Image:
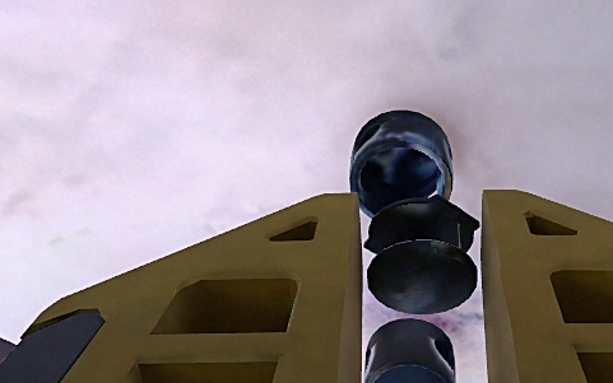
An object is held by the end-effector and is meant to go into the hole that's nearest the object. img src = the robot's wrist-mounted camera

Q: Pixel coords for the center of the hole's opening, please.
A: [401, 186]
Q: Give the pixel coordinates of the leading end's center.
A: [420, 230]
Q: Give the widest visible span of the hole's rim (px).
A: 86
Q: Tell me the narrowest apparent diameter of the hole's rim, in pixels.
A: 72
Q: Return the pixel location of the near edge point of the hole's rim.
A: [401, 148]
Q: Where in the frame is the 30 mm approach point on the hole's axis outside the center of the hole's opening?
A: [397, 331]
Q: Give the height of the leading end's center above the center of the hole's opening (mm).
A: 21.9
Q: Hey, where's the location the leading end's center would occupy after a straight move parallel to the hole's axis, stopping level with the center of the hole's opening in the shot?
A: [419, 139]
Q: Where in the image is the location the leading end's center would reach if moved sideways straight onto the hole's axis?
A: [398, 284]
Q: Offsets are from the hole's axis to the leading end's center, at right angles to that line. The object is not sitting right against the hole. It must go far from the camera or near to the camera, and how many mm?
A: Far from the camera, by 8.5 mm.
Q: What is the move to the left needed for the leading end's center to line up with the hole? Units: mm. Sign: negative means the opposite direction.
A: +2.8
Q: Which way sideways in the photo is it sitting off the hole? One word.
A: right
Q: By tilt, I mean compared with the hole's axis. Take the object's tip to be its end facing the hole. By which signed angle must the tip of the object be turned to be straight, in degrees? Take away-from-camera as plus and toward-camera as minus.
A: +15°
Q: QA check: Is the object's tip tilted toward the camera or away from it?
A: The tip is tilted 15° toward the camera.
